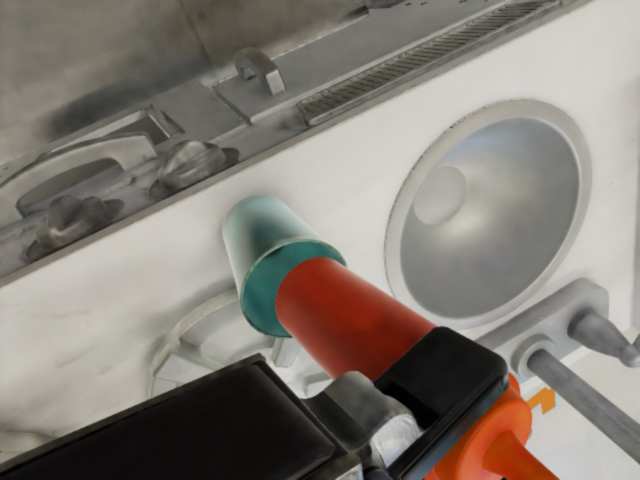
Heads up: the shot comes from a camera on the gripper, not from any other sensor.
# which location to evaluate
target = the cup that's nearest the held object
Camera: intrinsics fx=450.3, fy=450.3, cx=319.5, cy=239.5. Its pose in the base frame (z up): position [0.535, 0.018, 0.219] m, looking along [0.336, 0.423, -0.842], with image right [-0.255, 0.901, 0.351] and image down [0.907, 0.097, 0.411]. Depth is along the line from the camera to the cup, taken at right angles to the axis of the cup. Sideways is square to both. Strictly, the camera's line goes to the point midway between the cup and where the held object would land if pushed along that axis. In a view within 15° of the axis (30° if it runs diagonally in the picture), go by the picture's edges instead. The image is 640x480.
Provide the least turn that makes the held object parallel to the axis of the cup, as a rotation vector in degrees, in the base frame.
[9, 7, 0]
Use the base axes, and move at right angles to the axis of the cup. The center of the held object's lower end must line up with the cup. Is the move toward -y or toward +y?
-y
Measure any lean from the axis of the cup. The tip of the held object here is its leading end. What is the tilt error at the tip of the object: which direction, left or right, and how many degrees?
Left, 11°
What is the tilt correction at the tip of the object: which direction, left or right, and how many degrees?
Right, 11°
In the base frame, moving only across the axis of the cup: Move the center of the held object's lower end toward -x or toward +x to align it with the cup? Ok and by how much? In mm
+x, 1.5 mm
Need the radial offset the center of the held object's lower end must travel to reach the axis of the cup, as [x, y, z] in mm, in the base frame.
[1.5, -4.4, 0.0]
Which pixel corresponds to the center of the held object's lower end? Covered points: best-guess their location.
(312,295)
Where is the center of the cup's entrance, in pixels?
(297,291)
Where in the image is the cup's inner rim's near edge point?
(271,251)
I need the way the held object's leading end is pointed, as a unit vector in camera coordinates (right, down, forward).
[-0.51, -0.31, 0.80]
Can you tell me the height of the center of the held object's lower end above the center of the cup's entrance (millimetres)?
5.4 mm
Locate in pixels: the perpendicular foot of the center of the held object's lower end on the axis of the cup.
(301,298)
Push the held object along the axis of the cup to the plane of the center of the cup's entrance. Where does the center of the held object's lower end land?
(307,288)
